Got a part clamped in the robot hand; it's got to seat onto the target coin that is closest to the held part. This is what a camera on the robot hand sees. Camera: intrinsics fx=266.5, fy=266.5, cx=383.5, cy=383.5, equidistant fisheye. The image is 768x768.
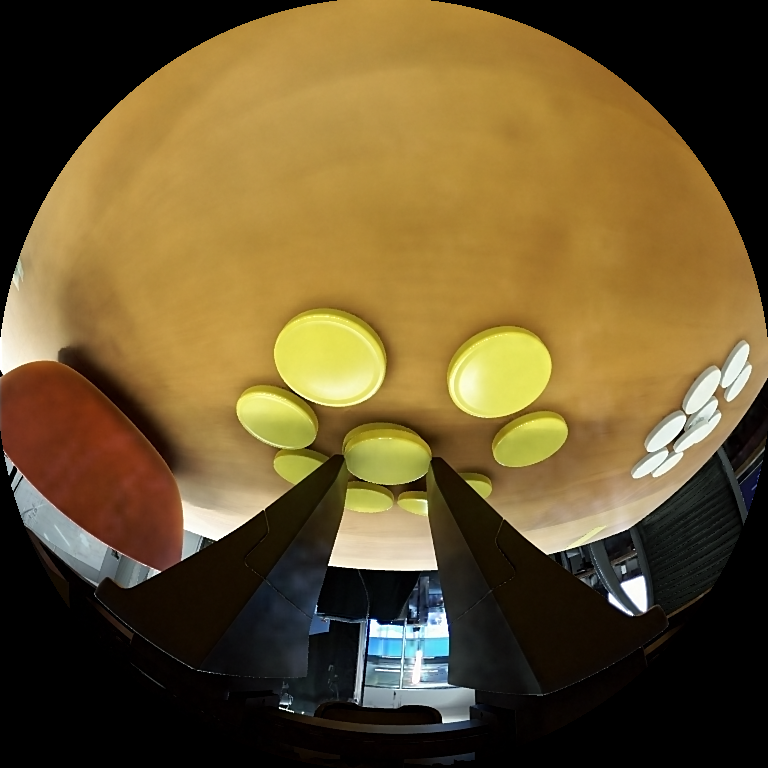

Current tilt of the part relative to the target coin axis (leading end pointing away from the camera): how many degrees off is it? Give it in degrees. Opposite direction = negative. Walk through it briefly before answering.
If it were straight, the part would be seen about 57° from end-on
It's seen about 56° from end-on
Its tail end leans 57 - 56 = 1° toward the camera, so its leading end points away from the camera
Answer: 1
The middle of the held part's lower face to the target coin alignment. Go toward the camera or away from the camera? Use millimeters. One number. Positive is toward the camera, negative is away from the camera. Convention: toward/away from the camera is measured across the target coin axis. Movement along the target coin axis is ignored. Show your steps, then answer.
Leading end at [387, 455], target coin at [383, 457]
Gap along the axis ≈ 1.1 mm
Pushed straight on, it lands at [388, 452]
Its miss has a component of 4.6 px toward the camera
Scale that way ≈ 1.63 px/mm
Offset = 4.6 / 1.63 = 2.8 mm
Answer: -2.8
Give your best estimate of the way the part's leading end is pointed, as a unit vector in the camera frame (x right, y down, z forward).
[0.05, -0.65, 0.76]
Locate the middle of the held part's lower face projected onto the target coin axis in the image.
[382, 459]
